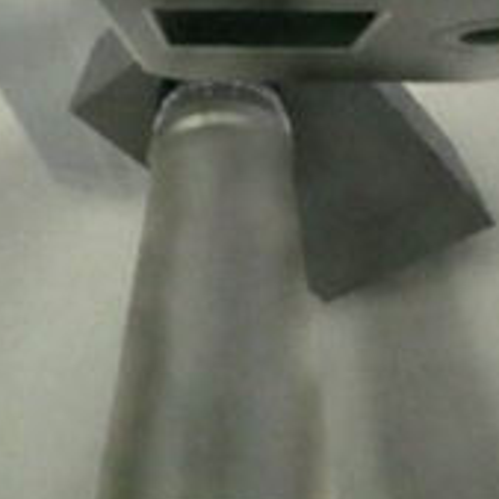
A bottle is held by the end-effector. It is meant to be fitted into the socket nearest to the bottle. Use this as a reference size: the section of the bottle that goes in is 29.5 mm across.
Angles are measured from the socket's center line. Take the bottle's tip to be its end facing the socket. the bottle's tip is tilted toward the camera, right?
yes

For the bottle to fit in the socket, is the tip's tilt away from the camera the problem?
No
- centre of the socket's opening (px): [221, 109]
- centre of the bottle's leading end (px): [222, 116]
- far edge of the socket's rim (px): [221, 157]
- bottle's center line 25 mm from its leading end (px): [220, 216]
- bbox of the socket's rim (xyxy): [153, 53, 288, 157]
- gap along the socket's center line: 3 mm
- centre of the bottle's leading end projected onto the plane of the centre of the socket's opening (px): [222, 108]
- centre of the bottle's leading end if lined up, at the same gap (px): [221, 117]
